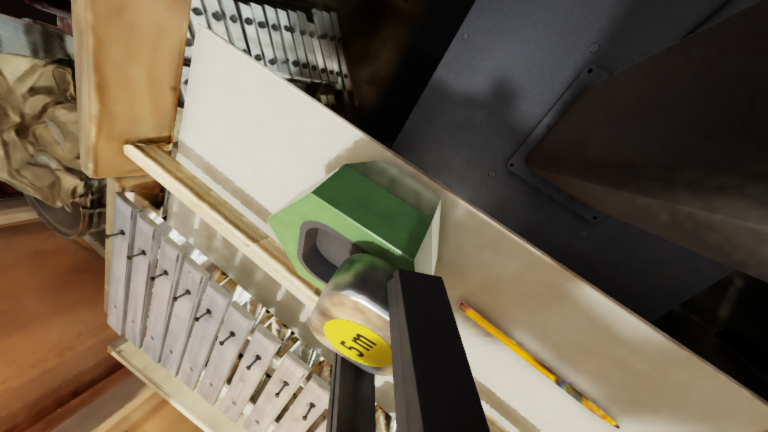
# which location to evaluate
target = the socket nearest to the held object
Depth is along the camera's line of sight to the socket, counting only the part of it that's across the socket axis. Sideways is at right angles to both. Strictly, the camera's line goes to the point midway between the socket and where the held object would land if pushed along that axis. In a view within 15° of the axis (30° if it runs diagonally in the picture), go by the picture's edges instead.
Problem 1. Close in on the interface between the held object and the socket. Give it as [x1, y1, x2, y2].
[230, 42, 620, 432]
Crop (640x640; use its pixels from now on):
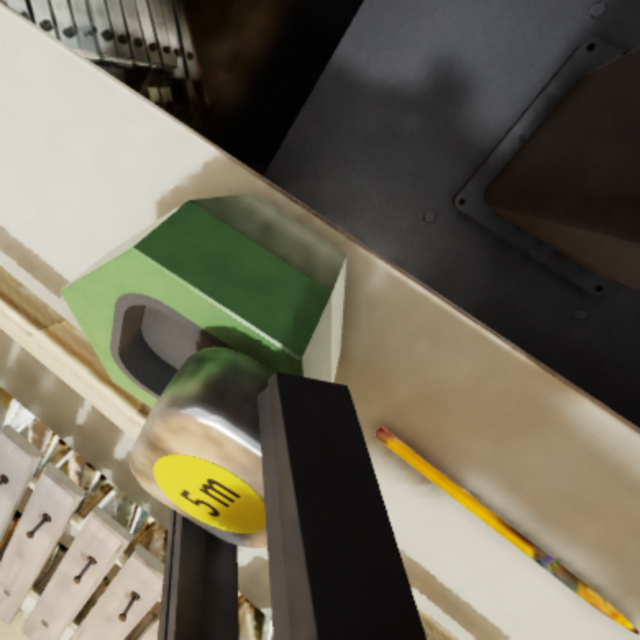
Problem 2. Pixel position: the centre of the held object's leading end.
(245, 418)
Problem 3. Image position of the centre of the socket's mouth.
(181, 373)
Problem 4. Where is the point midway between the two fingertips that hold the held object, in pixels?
(243, 421)
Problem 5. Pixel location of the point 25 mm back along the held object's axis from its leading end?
(216, 484)
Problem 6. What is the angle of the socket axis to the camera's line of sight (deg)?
65°
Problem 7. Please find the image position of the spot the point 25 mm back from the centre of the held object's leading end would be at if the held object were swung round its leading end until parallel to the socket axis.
(209, 486)
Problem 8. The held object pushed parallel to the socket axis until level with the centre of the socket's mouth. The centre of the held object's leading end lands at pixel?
(255, 397)
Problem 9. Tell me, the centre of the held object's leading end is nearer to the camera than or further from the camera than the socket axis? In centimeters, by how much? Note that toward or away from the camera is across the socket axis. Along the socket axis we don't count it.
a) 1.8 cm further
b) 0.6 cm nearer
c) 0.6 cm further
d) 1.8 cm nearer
d
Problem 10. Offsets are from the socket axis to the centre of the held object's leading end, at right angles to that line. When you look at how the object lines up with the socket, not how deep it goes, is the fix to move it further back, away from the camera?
Yes
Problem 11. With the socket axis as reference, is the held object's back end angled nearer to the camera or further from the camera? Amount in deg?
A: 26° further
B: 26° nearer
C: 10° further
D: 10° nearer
D
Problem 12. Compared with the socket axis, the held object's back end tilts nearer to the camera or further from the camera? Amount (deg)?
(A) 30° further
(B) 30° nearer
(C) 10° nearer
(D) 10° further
C
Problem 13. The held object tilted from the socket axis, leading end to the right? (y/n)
no
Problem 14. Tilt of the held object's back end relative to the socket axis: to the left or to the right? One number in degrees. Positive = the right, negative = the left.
2
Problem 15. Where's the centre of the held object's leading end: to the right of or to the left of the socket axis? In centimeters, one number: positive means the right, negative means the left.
2.9
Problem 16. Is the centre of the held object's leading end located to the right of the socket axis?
yes
